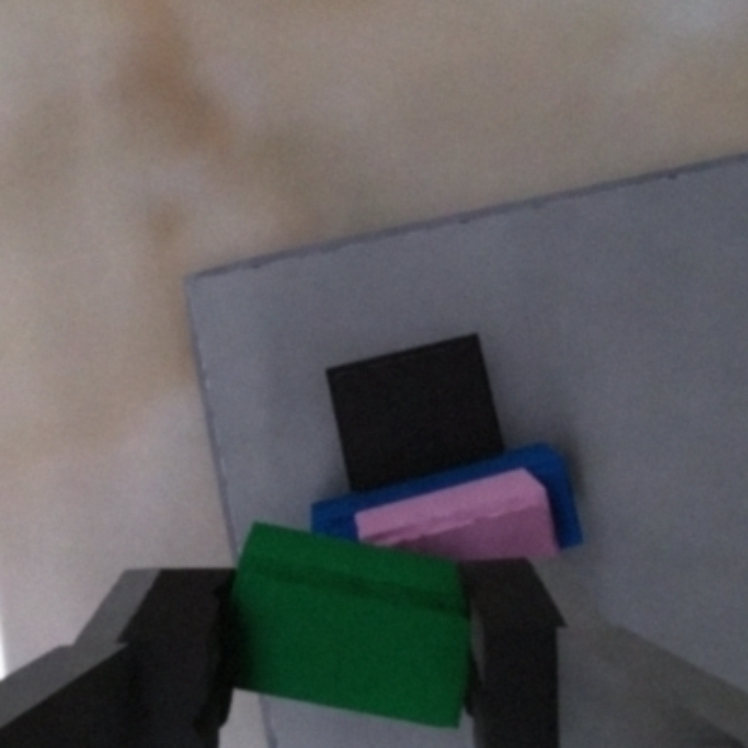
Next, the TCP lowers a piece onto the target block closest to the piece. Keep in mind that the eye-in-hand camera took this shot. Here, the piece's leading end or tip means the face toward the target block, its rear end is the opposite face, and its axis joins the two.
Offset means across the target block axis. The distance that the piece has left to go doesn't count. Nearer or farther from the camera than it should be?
nearer
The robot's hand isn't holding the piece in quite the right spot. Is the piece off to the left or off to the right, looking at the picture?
It's off to the left.
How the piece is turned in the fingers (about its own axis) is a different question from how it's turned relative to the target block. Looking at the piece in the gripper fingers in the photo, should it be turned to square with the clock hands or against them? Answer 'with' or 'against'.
against
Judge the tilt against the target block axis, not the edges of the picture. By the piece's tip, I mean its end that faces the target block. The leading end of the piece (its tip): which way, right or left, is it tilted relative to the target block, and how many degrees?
Right, 4°
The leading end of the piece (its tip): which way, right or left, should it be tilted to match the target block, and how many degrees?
Left, 4°
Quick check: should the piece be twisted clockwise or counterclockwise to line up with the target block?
counterclockwise
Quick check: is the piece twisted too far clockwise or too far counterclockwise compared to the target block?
clockwise
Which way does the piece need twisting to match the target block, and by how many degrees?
Counterclockwise, 24°
